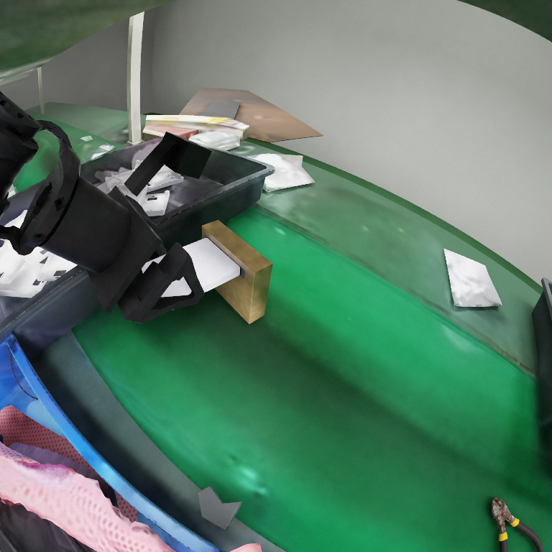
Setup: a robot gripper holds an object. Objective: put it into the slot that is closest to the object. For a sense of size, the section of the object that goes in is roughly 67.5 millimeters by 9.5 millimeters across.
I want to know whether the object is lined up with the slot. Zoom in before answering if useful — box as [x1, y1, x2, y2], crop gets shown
[170, 210, 270, 310]
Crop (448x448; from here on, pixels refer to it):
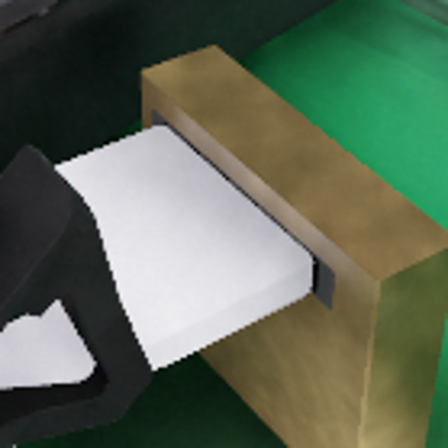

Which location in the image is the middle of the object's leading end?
(235, 201)

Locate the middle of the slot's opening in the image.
(235, 202)

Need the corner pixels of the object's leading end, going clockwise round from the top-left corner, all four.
(165, 123), (317, 258), (315, 288), (165, 151)

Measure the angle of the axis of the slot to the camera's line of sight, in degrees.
63.2°

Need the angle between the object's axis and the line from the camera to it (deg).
63.0°

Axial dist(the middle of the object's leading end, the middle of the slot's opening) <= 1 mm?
Yes

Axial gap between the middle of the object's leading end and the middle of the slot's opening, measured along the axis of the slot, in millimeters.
0.7 mm

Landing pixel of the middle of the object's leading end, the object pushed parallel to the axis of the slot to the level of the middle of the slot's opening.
(237, 200)

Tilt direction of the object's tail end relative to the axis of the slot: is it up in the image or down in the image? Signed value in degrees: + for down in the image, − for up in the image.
+0.7
